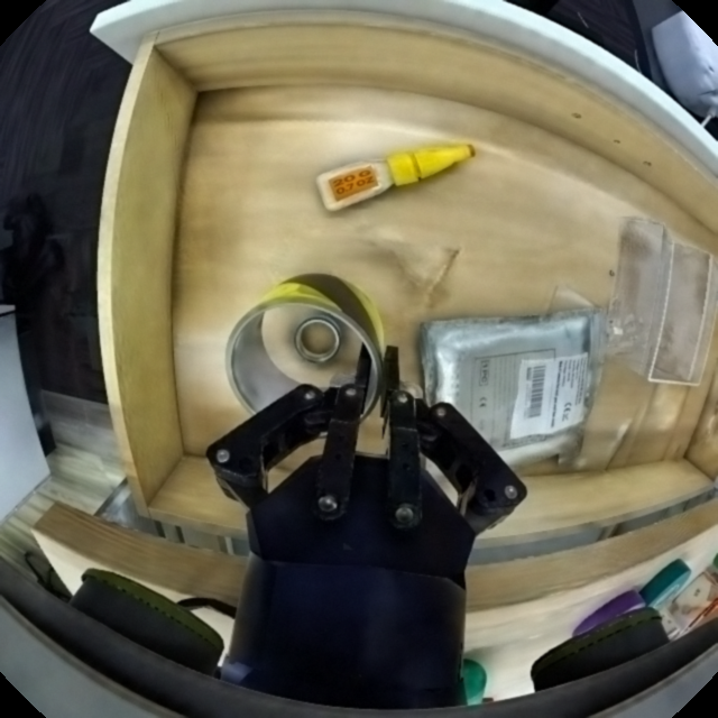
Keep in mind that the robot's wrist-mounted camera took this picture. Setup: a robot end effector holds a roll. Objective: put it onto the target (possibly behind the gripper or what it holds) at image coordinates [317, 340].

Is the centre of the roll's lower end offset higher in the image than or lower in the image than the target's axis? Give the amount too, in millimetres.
Higher, 7.0 mm

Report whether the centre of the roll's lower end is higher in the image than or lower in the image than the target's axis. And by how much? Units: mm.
Higher, 7.0 mm

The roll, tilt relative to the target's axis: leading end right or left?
Right

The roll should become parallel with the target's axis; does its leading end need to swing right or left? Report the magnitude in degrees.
Left, 6°

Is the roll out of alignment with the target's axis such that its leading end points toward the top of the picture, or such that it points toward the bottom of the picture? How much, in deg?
Up, 11°

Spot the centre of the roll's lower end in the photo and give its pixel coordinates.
x=317, y=337

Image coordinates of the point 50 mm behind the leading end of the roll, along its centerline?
x=300, y=374

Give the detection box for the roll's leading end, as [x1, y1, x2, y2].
[256, 272, 383, 392]

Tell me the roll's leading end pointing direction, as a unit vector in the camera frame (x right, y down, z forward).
[0.07, -0.46, 0.89]

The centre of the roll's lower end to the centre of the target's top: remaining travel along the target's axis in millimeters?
Unclear from nearly end-on: about 11 to 36 mm. A side view would settle it.

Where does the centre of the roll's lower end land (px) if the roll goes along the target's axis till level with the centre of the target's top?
x=320, y=331
